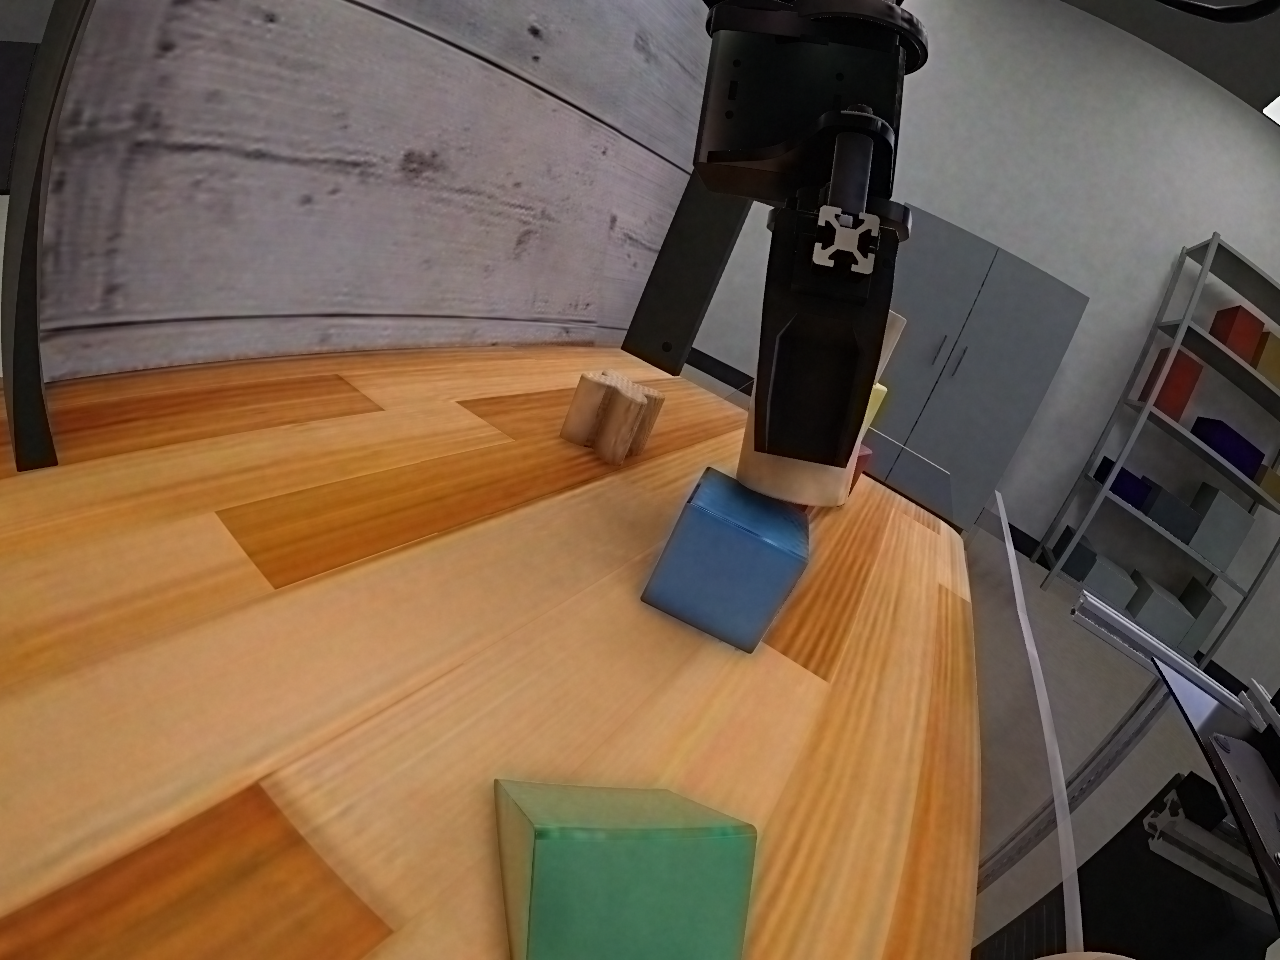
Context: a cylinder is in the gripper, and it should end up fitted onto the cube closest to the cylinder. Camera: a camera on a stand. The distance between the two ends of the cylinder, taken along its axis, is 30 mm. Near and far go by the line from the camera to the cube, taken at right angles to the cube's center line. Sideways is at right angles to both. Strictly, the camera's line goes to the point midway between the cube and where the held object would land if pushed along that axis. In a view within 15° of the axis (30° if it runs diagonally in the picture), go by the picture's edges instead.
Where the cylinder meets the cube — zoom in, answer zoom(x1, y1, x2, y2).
zoom(640, 340, 920, 620)
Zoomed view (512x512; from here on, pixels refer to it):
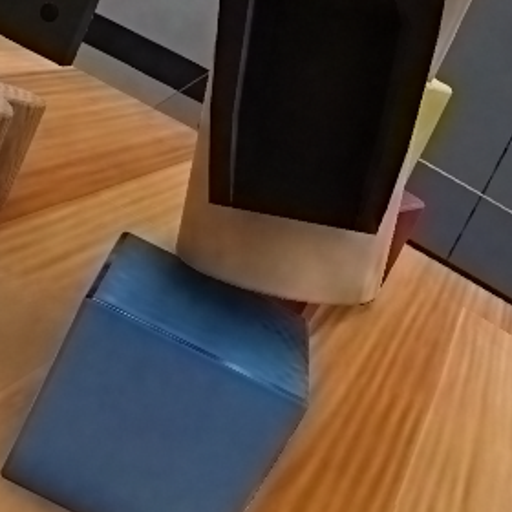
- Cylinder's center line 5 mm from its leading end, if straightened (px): [292, 241]
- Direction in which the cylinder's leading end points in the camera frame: [-0.16, 0.95, 0.25]
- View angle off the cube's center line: 70.0 degrees
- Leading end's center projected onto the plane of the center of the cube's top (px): [260, 302]
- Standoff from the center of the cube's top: 5 mm
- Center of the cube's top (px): [209, 308]
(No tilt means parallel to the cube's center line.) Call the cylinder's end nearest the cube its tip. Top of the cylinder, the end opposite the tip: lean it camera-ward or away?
Camera-ward
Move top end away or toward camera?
toward
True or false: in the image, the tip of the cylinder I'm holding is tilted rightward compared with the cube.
True
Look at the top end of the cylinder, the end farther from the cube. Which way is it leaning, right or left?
Left
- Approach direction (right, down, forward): [-0.36, 0.85, 0.38]
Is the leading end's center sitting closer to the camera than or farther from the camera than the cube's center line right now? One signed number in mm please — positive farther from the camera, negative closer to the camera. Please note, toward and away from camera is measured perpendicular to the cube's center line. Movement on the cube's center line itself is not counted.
12
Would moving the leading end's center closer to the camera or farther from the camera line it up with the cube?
Closer
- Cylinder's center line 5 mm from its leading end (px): [284, 237]
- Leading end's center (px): [276, 272]
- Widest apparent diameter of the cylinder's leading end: 207 px
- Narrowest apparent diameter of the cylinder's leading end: 47 px
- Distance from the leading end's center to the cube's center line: 13 mm
